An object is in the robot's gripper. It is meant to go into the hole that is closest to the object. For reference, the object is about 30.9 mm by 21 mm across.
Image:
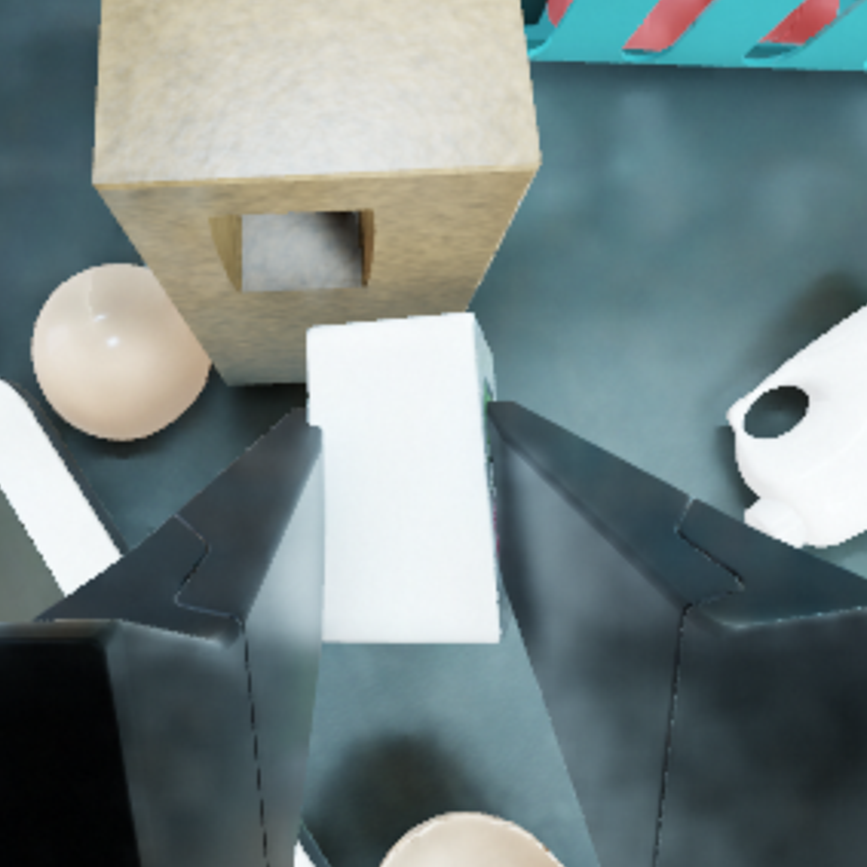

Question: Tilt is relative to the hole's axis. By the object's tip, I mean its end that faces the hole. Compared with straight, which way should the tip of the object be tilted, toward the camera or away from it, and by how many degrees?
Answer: Away from the camera, 3°
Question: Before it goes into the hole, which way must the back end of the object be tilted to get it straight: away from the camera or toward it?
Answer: The back end must be tilted 3° toward the camera.
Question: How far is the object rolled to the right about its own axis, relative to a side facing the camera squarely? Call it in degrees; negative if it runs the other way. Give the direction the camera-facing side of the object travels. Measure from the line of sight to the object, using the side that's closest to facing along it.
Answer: -9
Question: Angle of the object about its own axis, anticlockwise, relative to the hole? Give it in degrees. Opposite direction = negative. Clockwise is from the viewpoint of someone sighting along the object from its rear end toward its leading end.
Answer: 14
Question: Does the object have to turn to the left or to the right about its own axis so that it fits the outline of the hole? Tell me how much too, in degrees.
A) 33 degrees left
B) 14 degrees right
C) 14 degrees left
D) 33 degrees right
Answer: B
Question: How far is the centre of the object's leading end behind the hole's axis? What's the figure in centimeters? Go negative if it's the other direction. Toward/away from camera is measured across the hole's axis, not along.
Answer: -0.5
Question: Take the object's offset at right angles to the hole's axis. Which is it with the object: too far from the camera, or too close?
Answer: Too close to the camera, 5 mm.
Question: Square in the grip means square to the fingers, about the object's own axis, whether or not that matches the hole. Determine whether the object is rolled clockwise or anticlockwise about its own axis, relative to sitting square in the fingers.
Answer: Anticlockwise
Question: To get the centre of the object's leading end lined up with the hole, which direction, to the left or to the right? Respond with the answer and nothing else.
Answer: Left
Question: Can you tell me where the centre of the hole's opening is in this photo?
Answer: (296, 256)
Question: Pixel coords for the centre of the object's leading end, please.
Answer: (408, 340)
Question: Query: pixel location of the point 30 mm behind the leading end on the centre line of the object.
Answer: (423, 573)
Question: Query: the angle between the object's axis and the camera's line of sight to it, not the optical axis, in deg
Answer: 79 degrees
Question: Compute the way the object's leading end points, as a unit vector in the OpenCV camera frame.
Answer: [-0.03, -0.97, 0.26]
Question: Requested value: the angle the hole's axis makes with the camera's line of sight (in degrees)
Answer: 70 degrees
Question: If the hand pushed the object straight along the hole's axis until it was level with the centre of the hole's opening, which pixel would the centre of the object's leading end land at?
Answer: (400, 239)
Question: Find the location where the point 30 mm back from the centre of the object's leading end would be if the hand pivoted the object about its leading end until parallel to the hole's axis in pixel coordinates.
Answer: (425, 574)
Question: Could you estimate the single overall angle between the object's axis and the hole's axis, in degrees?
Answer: 3 degrees
